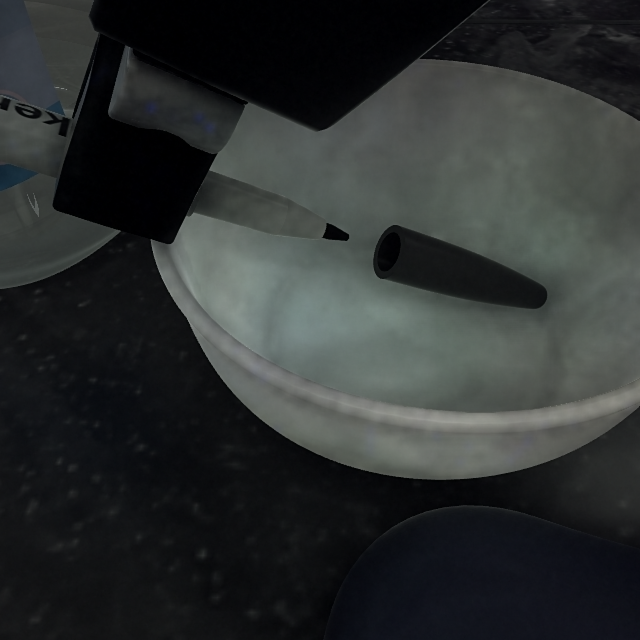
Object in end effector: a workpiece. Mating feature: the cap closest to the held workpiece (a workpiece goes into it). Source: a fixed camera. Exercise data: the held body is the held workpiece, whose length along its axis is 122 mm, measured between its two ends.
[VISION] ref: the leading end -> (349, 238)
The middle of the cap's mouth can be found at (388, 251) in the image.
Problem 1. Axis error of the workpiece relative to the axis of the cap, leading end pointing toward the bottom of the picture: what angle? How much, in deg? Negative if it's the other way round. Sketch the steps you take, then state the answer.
Leading end at (349, 238)
50 mm back along its center line: (116, 164)
If it were straight, that would be at (116, 167)
The difference has a component of 2.2 px toward the top of the picture
At about 5.52 px/mm, that's 2.2 / 5.52 = 0.4 mm
Its rear end leans asin(0.4 / 50) = 0° that way
Final answer: 0

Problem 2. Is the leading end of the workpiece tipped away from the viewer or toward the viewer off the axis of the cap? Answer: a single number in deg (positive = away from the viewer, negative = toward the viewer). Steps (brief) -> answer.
If it were straight, the workpiece would be seen about 63° from end-on
It's seen about 64° from end-on
Its rear end leans 64 - 63 = 1° away from the viewer, so its leading end points toward the viewer
Final answer: -1

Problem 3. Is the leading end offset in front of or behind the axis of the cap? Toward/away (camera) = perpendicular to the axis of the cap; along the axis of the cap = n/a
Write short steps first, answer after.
Leading end at (349, 238), cap at (388, 251)
Gap along the axis ≈ 12.0 mm
Pushed straight in, it lands at (394, 251)
Its miss has a component of 5.0 px toward the viewer
Scale that way ≈ 2.25 px/mm
Offset = 5.0 / 2.25 = 2.2 mm
Final answer: In front
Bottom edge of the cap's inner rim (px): (382, 271)
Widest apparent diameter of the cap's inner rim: 41 px
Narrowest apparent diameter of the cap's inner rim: 21 px
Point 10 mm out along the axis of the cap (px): (352, 240)
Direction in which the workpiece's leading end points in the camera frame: [0.88, 0.21, 0.43]
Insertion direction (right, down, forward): [0.87, 0.20, 0.44]
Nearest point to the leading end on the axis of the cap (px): (344, 238)
